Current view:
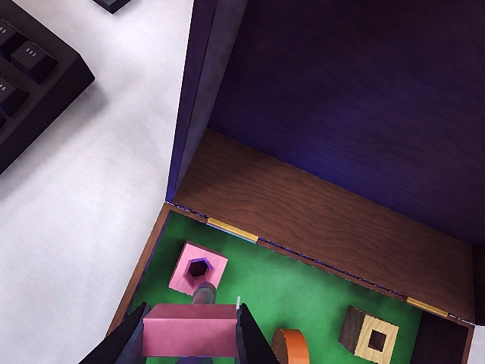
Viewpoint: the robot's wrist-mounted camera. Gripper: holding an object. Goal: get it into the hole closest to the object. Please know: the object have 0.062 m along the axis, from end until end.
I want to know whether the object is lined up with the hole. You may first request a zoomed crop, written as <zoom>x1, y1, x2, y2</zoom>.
<zoom>140, 240, 250, 350</zoom>
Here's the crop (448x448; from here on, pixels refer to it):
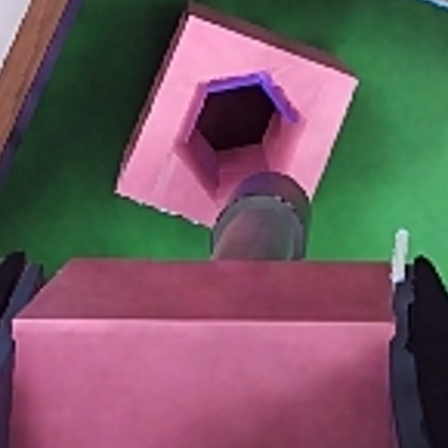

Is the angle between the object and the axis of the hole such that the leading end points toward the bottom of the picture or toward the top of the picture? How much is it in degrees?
Down, 2.3°

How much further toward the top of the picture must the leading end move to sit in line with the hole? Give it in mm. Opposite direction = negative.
8.1

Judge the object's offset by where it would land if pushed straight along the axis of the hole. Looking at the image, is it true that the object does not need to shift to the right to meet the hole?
Yes

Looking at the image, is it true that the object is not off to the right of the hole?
No
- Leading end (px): (268, 216)
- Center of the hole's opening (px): (240, 135)
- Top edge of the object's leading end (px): (269, 170)
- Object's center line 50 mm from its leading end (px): (220, 345)
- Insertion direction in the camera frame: [-0.20, 0.11, 0.97]
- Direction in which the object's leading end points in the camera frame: [-0.04, 0.16, 0.99]

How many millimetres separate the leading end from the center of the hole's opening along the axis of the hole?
Can't tell exactly when looking along the axis: probably 5 to 23 mm. A look from the side would help.
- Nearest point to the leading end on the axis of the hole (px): (244, 153)
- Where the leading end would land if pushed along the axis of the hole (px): (262, 193)
